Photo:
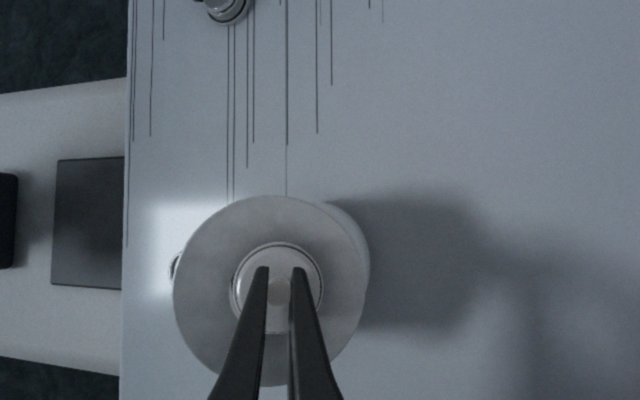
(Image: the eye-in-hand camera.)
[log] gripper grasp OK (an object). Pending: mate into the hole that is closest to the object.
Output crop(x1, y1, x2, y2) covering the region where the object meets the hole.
crop(200, 190, 410, 400)
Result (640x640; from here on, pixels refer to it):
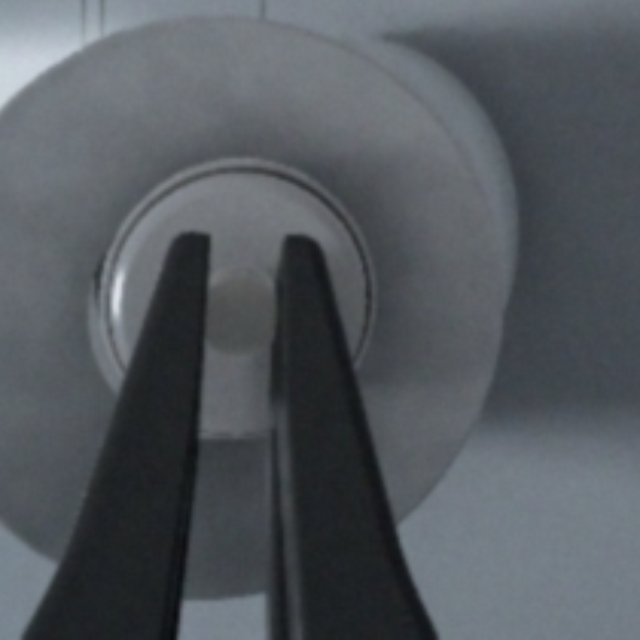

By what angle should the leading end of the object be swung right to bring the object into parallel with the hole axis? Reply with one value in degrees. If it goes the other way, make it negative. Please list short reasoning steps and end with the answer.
Leading end at (238, 292)
20 mm back along its center line: (240, 322)
If it were straight, that would be at (251, 341)
The difference has a component of 10.8 px left
At about 10.54 px/mm, that's 10.8 / 10.54 = 1.0 mm
Its tail end leans asin(1.0 / 20) = 3° that way, so its leading end points right
Answer: -3

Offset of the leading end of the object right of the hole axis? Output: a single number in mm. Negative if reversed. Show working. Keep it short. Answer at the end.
Leading end at (238, 292), hole at (219, 310)
Gap along the axis ≈ 7.7 mm
Pushed straight in, it lands at (234, 276)
Its miss has a component of 15.1 px right
Scale that way ≈ 8.56 px/mm
Offset = 15.1 / 8.56 = 1.8 mm
Answer: +1.8

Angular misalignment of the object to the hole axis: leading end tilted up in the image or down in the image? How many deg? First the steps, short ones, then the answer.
Leading end at (238, 292)
20 mm back along its center line: (240, 322)
If it were straight, that would be at (251, 341)
The difference has a component of 19.4 px up in the image
At about 10.43 px/mm, that's 19.4 / 10.43 = 1.9 mm
Its tail end leans asin(1.9 / 20) = 5° that way, so its leading end points down in the image
Answer: 5° down

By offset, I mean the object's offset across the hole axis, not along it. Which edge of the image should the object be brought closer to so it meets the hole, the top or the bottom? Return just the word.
bottom

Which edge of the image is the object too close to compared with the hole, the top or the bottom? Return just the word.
top

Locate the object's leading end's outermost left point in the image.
(103, 296)

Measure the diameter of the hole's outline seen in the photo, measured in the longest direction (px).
263

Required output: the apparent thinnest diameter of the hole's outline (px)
251

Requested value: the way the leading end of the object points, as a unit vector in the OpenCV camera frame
[-0.11, 0.07, 0.99]

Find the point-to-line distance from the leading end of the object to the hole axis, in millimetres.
4.4
